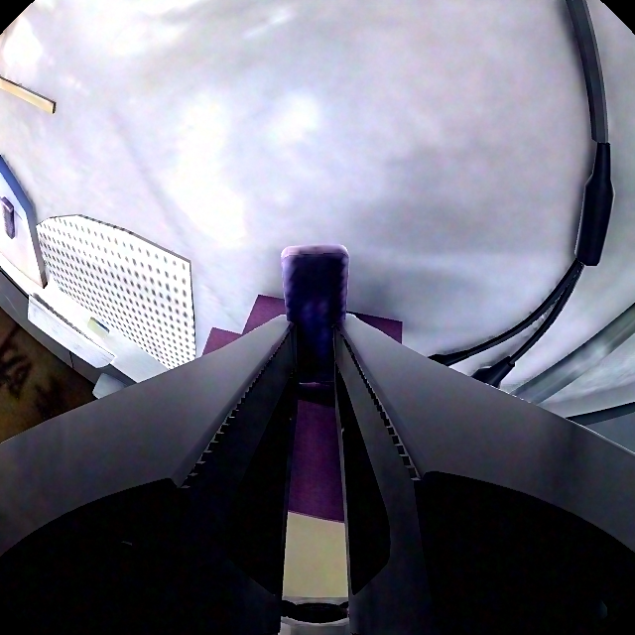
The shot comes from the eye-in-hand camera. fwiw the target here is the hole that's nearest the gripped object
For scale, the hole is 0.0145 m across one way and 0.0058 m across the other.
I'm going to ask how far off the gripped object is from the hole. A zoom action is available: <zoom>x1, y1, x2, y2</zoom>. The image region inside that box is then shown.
<zoom>200, 180, 470, 450</zoom>
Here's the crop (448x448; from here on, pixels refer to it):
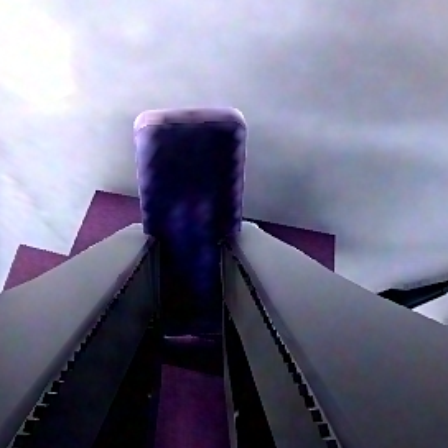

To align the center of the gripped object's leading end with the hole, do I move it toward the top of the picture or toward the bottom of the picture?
down

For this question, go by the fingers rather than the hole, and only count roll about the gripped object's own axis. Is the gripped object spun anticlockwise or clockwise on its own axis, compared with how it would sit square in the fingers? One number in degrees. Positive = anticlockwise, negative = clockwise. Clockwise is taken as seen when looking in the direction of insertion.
+4
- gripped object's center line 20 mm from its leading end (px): (192, 238)
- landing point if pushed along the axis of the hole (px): (193, 332)

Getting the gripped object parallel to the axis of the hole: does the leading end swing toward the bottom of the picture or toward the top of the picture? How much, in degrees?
24 degrees up
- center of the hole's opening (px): (193, 353)

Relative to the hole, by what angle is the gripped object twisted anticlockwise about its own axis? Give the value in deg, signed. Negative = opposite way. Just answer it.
+17
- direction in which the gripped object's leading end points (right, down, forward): [0.01, 0.75, 0.67]
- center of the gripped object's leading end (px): (193, 327)
